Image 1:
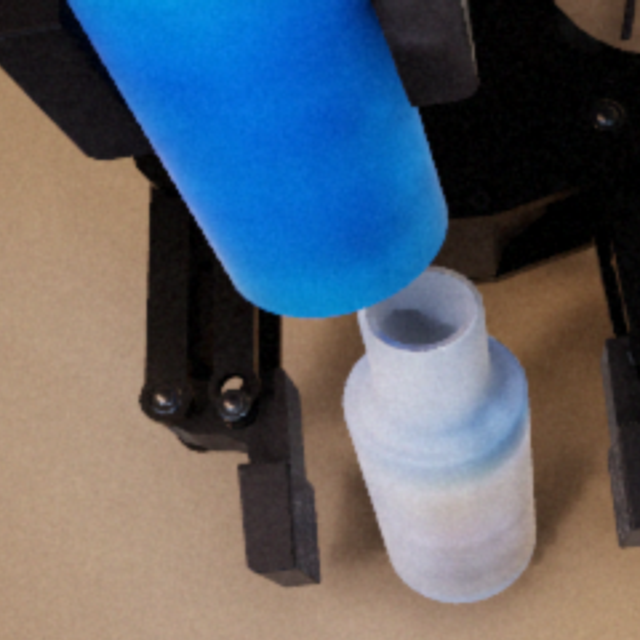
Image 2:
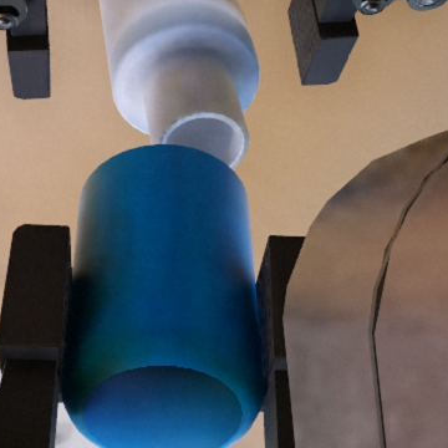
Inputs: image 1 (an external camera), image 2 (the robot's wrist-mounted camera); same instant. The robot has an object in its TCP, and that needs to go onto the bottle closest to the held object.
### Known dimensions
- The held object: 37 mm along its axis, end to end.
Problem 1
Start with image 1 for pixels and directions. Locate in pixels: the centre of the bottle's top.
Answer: (421, 310)

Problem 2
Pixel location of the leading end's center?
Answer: (337, 233)

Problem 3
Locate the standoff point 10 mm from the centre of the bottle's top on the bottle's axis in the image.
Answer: (410, 251)

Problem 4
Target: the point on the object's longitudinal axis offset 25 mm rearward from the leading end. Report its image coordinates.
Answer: (248, 29)

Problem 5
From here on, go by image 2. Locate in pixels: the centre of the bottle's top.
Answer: (201, 146)

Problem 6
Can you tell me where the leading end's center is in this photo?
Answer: (163, 209)

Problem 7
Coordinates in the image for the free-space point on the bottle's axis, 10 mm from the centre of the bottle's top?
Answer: (210, 187)

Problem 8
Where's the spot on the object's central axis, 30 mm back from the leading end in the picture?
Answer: (162, 367)

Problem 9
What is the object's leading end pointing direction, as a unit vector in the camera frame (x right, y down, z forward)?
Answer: [0.02, -0.65, 0.76]

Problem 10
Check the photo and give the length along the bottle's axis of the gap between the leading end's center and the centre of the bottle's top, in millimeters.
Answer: 13.8 mm

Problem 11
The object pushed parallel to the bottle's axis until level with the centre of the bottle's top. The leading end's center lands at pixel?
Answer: (153, 149)

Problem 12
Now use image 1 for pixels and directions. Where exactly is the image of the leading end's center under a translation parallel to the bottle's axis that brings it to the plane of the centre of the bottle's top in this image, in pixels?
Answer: (358, 317)

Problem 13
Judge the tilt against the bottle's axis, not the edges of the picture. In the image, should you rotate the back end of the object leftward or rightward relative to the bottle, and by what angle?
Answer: Rightward, 7°

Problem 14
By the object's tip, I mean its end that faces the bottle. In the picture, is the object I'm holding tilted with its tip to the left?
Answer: No

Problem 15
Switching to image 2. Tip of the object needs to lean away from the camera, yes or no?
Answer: No

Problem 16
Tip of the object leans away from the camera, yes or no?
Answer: Yes
